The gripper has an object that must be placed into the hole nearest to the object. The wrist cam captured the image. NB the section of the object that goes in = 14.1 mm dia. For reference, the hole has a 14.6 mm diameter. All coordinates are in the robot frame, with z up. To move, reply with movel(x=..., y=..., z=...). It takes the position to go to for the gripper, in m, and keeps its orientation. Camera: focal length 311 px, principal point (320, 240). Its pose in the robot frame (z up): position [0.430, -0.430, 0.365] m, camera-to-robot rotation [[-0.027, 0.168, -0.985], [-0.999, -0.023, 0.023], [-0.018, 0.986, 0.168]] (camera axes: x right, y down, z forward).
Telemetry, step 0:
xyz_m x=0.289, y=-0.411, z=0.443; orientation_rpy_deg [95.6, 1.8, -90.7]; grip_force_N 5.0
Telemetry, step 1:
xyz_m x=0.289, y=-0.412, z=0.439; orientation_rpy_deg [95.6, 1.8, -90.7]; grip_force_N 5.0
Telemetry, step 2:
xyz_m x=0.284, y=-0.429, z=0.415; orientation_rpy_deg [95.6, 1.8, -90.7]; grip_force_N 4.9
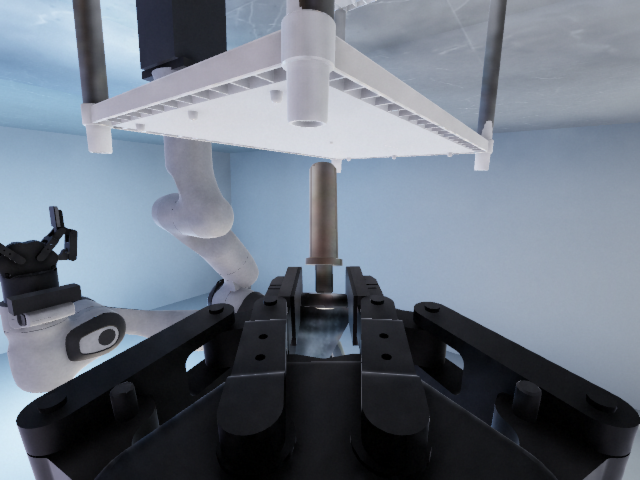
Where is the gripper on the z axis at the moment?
0.415 m
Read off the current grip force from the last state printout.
4.9 N
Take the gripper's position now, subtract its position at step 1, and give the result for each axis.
x=-0.005, y=-0.017, z=-0.024
